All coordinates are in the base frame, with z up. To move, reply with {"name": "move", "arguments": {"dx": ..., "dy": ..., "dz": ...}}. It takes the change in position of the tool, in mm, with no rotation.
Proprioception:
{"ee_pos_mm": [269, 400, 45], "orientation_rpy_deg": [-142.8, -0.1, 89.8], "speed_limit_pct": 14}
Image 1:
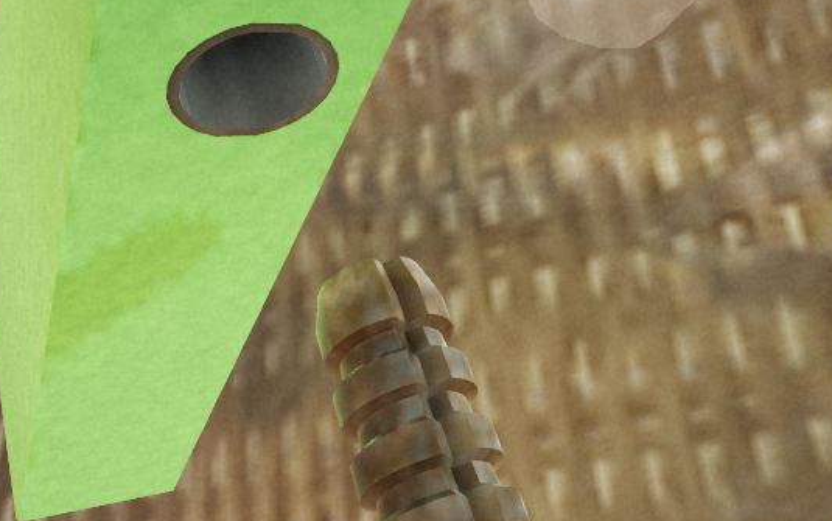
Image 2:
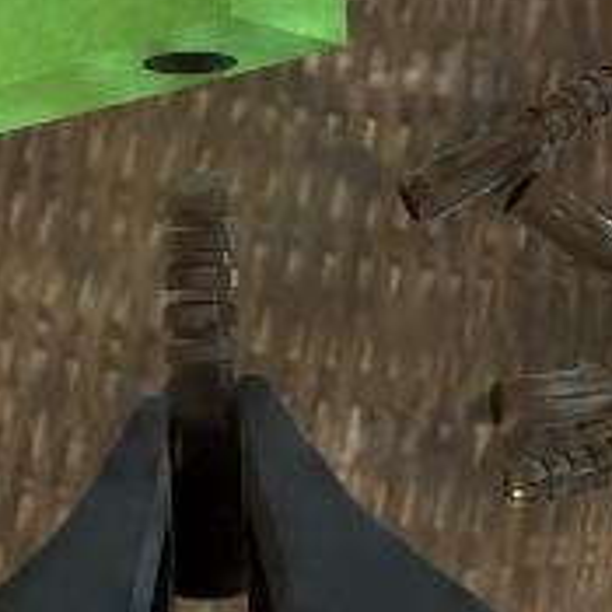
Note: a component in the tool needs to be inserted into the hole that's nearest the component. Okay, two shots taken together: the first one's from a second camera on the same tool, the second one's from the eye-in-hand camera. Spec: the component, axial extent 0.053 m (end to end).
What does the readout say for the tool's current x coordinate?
269 mm

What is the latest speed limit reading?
14%
